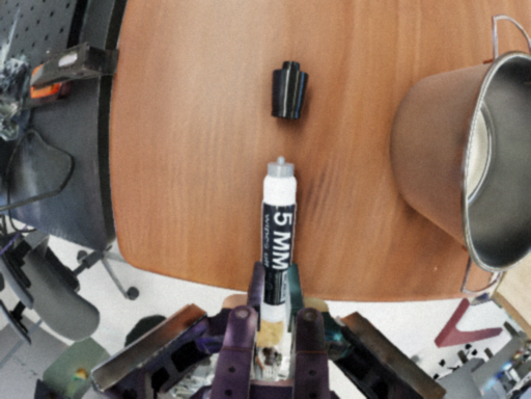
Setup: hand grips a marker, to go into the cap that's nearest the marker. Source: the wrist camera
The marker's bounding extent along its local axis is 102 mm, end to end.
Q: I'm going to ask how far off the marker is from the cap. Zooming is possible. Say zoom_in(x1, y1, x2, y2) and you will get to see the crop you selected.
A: zoom_in(190, 100, 370, 280)
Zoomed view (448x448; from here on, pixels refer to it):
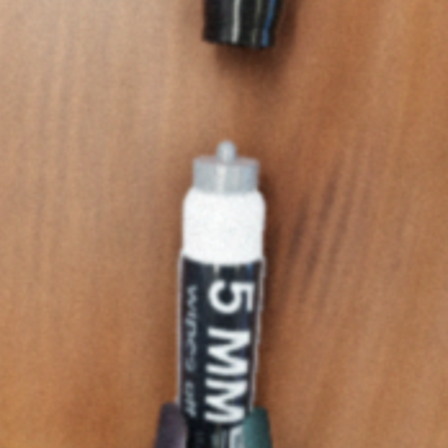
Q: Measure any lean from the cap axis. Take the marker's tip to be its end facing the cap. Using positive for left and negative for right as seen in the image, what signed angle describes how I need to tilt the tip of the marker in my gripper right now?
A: -4°
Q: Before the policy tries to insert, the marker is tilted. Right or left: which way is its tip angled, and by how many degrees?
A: Left, 4 degrees
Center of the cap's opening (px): (238, 45)
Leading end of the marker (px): (227, 141)
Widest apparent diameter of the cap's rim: 69 px
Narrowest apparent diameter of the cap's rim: 2 px
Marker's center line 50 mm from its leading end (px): (216, 366)
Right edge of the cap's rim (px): (273, 49)
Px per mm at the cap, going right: 5.0
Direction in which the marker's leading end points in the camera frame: [0.03, -0.95, -0.30]
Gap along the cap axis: 19.2 mm
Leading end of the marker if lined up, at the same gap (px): (228, 139)
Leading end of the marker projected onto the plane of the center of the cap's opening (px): (237, 44)
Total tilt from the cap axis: 4°
